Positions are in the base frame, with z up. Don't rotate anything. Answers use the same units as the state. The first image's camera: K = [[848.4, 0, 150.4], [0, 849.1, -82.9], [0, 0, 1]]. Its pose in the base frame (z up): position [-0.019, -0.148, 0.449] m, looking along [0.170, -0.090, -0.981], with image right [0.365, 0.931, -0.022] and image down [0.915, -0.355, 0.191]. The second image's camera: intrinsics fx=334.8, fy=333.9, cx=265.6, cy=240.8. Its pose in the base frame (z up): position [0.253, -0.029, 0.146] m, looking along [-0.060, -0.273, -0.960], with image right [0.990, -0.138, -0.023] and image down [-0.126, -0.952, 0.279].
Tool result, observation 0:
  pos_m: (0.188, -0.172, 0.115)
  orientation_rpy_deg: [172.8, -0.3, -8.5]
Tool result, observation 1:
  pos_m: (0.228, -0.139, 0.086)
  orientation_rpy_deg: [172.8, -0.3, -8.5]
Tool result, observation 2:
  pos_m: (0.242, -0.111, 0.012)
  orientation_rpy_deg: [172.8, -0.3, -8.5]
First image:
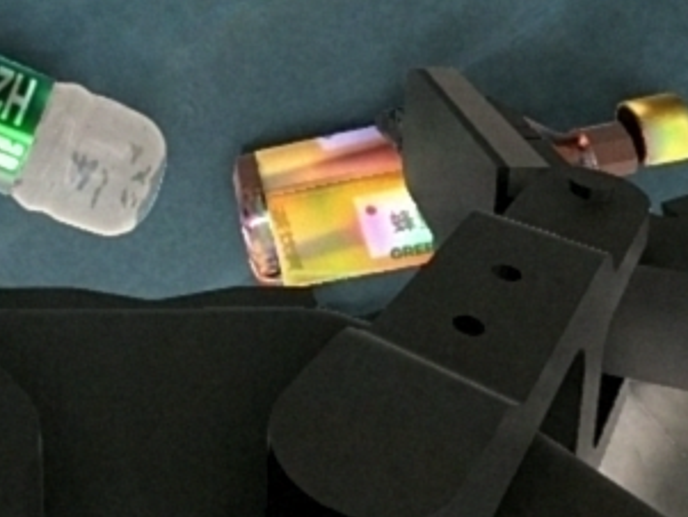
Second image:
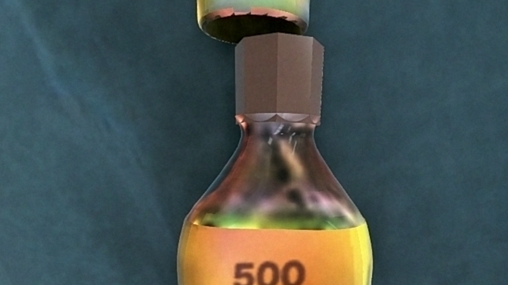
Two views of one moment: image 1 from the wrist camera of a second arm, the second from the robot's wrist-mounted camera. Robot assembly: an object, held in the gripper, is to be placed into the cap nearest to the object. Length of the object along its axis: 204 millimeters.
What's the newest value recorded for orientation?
[172.8, -0.3, -8.5]

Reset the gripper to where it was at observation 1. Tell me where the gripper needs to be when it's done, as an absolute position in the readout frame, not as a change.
(0.228, -0.139, 0.086)

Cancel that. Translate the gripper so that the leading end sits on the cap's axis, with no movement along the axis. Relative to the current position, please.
(-0.008, 0.001, 0.002)

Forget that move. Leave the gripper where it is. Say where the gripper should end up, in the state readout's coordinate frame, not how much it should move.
(0.242, -0.111, 0.012)
